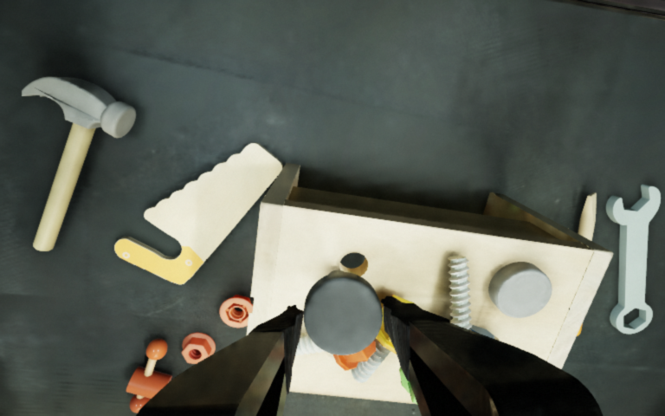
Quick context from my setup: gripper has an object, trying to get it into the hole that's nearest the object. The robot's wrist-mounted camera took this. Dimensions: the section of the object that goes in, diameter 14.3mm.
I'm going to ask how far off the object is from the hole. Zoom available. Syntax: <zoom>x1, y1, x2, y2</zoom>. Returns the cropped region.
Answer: <zoom>250, 230, 400, 380</zoom>
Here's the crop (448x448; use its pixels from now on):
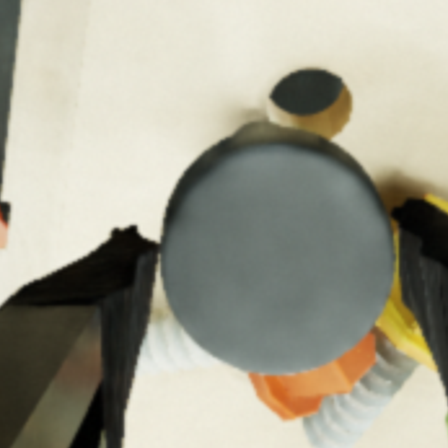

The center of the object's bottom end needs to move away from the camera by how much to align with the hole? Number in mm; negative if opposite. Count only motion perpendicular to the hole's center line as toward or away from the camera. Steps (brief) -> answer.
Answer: Leading end at [261, 156], hole at [310, 106]
Gap along the axis ≈ 4.8 mm
Pushed straight in, it lands at [260, 143]
Its miss has a component of 29.1 px further from the camera
Scale that way ≈ 4.65 px/mm
Offset = 29.1 / 4.65 = 6.3 mm
Final answer: -6.3

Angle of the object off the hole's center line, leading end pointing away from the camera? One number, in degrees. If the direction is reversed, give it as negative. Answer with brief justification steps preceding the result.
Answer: If it were straight, the object would be seen about 30° from end-on
It's seen about 15° from end-on
Its tail end leans 30 - 15 = 15° nearer to the camera, so its leading end points further from the camera
Final answer: +15
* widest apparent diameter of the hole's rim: 85 px
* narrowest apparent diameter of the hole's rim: 75 px
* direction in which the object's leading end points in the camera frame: [-0.03, -0.04, 1.00]
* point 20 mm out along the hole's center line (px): [321, 160]
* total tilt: 15°
